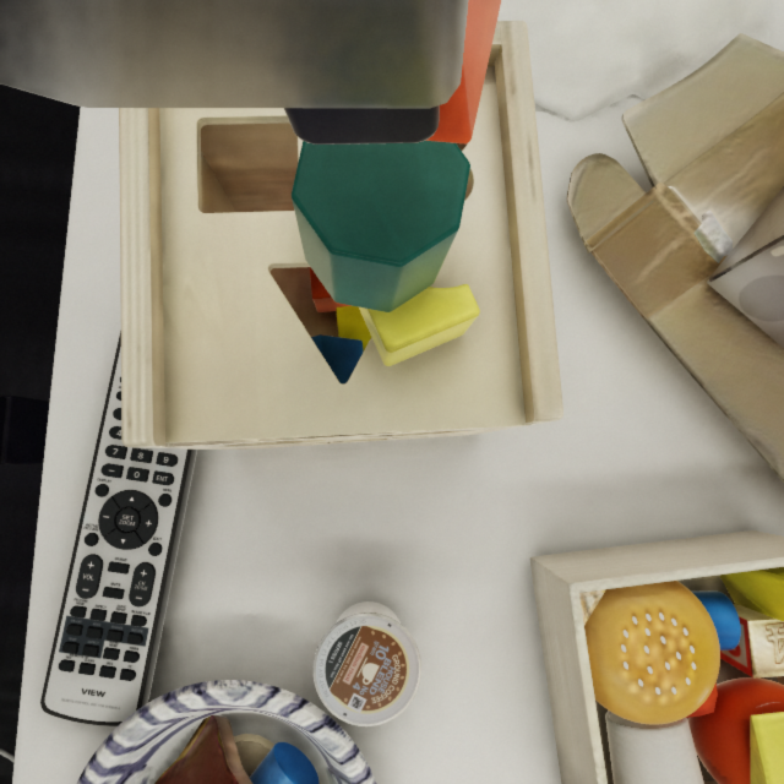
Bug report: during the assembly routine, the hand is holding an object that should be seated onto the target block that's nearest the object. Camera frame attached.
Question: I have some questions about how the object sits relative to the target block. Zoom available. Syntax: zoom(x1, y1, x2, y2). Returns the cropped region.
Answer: zoom(150, 0, 580, 430)
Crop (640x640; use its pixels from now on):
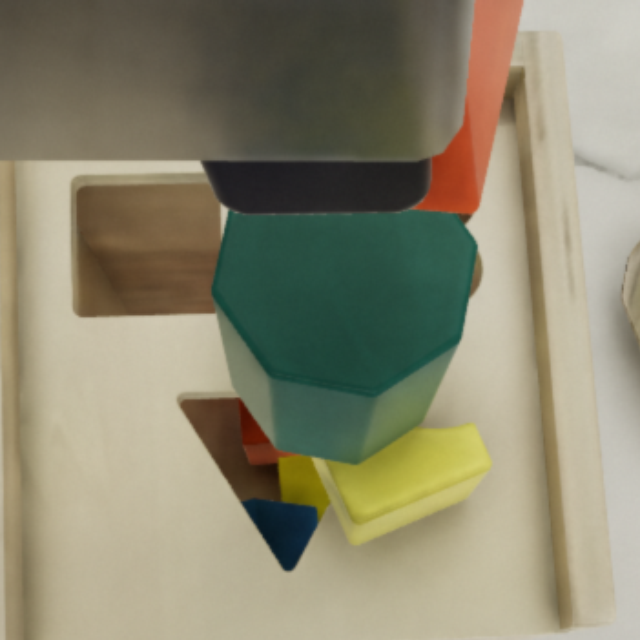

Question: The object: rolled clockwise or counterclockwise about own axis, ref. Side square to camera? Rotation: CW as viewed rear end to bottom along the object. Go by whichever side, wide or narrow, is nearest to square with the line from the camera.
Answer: clockwise

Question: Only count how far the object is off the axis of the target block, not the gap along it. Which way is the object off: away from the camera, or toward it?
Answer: away

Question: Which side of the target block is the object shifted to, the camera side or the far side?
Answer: The far side, 5.9 mm.

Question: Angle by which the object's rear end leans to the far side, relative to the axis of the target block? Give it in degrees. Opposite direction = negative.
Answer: 1.3

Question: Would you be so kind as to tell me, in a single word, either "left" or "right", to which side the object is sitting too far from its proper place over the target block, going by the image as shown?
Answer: right

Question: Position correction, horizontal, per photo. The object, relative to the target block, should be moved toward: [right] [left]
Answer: Left

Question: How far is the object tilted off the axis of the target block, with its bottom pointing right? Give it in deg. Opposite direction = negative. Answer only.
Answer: 13.8

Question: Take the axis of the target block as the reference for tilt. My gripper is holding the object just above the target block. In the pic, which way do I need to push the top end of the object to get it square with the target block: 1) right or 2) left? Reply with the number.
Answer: 1

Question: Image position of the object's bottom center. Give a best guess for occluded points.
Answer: (374, 92)

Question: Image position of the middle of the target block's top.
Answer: (345, 264)

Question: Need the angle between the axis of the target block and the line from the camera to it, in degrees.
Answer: 27.4°

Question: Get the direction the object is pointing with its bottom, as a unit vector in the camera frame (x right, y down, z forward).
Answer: [0.20, 0.14, 0.97]

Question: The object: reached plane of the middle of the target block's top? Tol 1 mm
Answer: no

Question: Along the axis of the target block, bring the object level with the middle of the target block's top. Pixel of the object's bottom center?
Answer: (364, 228)
